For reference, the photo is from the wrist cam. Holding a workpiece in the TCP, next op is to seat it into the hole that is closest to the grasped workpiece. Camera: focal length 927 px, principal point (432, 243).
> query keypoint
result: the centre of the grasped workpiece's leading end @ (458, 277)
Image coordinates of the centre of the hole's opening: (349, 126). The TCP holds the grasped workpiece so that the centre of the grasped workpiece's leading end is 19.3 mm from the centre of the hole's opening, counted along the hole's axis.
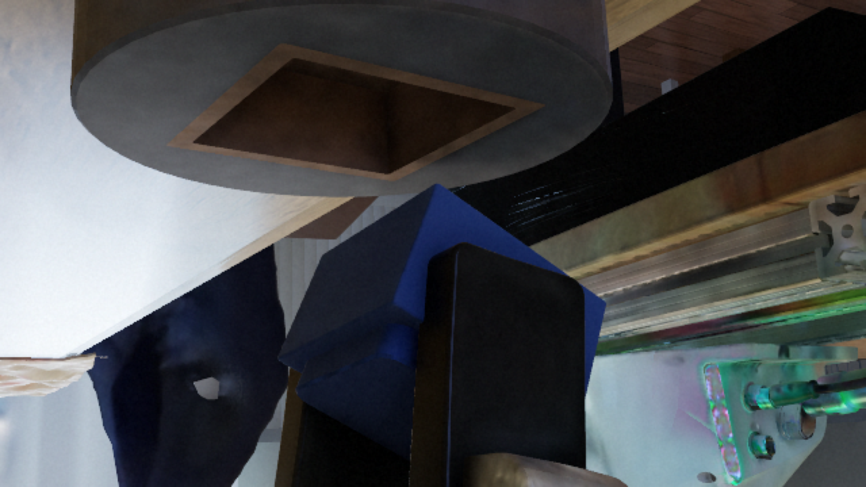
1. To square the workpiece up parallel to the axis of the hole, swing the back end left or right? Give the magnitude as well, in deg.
19° right

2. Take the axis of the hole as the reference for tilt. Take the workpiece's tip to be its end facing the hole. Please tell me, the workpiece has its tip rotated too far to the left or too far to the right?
Too far to the right.

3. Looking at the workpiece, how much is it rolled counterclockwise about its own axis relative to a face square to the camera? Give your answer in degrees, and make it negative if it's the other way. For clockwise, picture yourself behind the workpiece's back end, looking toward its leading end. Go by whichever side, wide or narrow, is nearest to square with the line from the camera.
-28

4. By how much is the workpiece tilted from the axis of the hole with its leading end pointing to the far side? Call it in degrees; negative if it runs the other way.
21

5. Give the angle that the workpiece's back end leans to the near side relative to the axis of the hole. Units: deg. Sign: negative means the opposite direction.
21

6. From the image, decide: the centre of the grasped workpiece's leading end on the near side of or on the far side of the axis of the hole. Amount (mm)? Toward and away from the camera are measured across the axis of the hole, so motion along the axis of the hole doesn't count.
13.9 mm to the far side
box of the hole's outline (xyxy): [191, 57, 517, 174]
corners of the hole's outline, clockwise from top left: (191, 142), (293, 57), (517, 108), (388, 174)
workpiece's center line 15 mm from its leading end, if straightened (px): (463, 378)
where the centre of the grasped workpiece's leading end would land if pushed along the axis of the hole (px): (452, 154)
